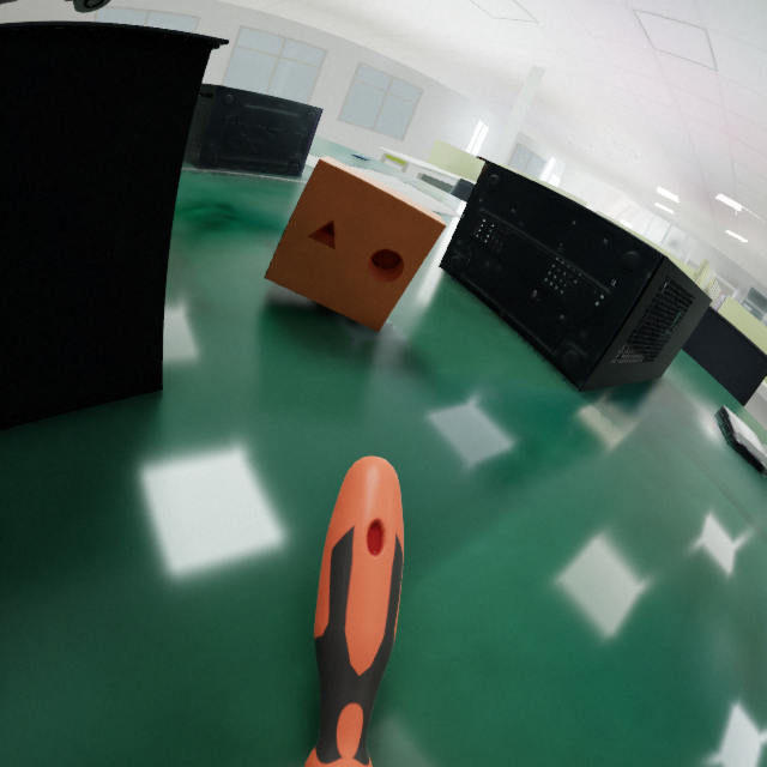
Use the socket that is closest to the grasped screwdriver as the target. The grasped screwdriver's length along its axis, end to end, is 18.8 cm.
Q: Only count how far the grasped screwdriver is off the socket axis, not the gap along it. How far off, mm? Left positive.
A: 2.5 mm
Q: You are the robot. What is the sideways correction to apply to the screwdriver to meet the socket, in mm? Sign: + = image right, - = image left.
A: +2.5 mm
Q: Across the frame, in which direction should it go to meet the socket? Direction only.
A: right
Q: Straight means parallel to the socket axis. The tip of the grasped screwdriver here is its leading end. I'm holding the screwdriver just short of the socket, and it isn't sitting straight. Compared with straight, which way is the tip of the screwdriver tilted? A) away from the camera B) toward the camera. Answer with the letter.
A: B
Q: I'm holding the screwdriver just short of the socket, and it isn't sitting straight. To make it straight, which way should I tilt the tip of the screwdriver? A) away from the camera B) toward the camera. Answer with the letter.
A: A
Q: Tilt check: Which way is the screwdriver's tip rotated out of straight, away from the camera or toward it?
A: The tip is rotated 16.5° toward the camera.
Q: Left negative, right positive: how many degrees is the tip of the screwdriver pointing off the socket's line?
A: 3.8°
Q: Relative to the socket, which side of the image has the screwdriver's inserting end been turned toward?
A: Right
